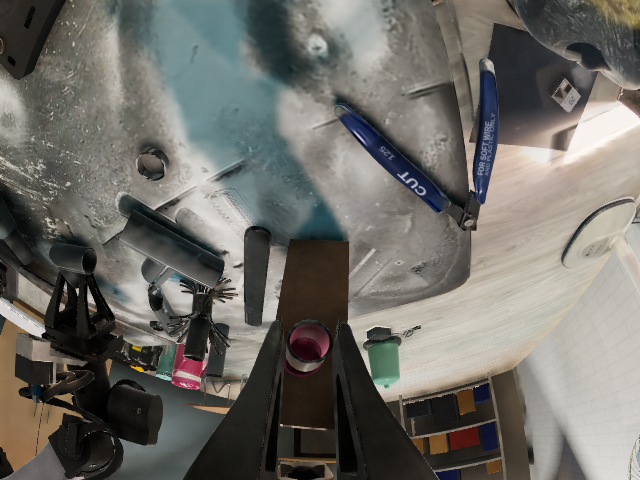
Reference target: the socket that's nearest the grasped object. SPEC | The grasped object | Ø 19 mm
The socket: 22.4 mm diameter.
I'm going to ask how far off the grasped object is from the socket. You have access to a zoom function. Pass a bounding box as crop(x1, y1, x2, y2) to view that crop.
crop(260, 300, 370, 410)
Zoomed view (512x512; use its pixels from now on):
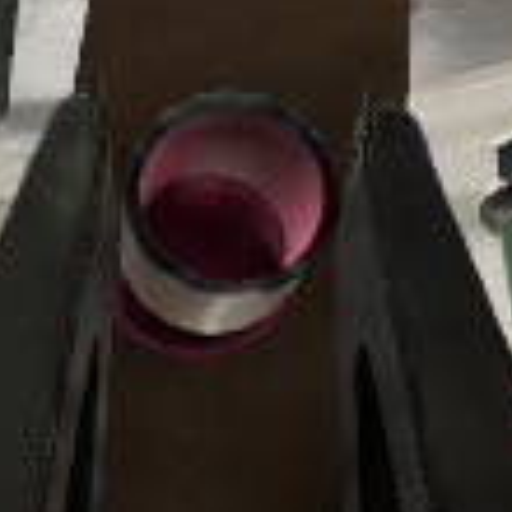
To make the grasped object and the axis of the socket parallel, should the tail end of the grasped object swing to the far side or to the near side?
Far side
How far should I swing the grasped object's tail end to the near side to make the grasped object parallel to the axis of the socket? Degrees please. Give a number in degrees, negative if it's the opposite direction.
-8
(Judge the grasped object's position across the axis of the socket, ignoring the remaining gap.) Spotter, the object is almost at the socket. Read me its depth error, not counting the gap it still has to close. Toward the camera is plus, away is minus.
+6.7 mm
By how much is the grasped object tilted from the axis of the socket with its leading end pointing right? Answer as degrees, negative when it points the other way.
-7
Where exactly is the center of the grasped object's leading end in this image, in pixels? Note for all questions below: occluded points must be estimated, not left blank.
(209,246)
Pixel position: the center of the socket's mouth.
(195,262)
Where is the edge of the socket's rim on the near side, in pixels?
(216,344)
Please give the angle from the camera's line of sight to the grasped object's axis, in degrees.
13 degrees
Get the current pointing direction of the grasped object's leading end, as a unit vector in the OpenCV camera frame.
[-0.13, 0.57, 0.81]
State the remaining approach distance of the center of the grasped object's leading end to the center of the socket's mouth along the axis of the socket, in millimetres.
25.9 mm
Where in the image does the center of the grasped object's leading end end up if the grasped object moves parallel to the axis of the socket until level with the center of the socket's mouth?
(223,307)
